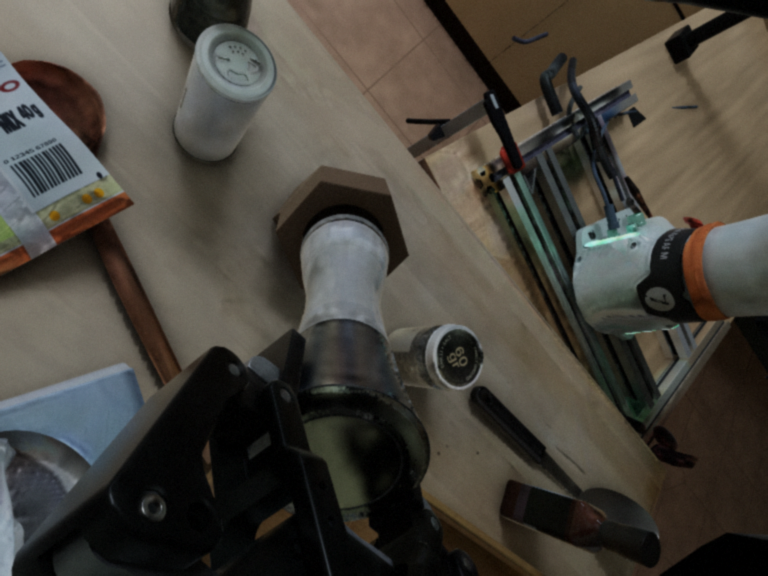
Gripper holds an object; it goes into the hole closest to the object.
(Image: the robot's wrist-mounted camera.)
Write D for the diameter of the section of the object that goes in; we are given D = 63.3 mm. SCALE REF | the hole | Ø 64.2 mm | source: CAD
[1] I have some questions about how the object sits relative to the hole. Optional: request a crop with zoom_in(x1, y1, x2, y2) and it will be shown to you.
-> zoom_in(120, 150, 530, 560)
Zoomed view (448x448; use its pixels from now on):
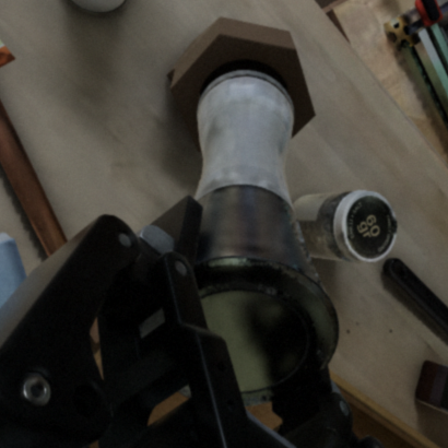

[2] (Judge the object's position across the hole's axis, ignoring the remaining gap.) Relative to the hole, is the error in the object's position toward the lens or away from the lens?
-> Toward the lens

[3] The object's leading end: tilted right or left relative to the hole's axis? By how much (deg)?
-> right, 2°

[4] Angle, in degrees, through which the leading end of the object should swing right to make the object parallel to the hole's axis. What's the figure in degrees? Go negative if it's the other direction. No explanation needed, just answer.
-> -2

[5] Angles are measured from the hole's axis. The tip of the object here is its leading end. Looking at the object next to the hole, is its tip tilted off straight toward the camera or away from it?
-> Its tip is tilted off away from the camera.

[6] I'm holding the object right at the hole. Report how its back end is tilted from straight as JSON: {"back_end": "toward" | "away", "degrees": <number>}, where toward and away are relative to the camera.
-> {"back_end": "toward", "degrees": 4}
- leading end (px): (246, 116)
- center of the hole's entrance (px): (245, 103)
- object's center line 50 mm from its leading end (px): (244, 150)
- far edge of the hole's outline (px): (248, 143)
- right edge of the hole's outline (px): (290, 100)
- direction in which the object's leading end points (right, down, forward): [-0.06, -0.44, 0.90]
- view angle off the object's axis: 22°
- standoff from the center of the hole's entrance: 27.8 mm
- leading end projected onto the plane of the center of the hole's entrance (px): (244, 99)
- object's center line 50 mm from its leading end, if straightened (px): (248, 154)
